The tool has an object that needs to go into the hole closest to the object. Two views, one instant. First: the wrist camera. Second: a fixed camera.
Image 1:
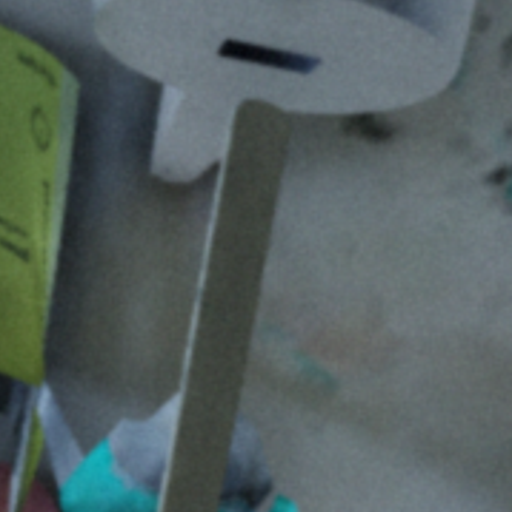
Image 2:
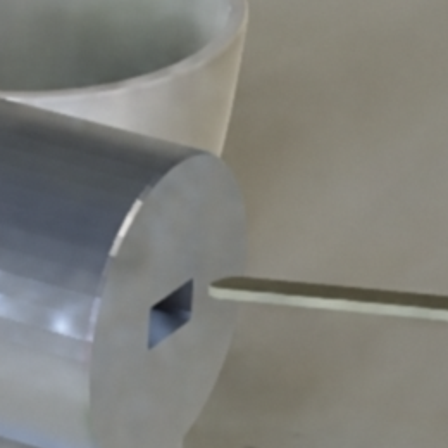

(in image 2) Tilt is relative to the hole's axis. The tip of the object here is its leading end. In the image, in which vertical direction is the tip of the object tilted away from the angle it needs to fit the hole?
Down
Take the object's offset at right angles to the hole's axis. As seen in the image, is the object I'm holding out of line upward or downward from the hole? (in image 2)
upward
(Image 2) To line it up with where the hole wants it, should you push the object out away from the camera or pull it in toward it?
Push out
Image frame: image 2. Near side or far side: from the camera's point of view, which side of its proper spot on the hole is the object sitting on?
Near side
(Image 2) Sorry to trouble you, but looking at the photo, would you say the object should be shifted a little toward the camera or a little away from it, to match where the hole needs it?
away
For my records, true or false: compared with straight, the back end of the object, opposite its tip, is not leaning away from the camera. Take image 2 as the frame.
True
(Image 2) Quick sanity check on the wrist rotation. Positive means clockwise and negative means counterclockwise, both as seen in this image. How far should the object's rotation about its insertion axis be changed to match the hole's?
-8°
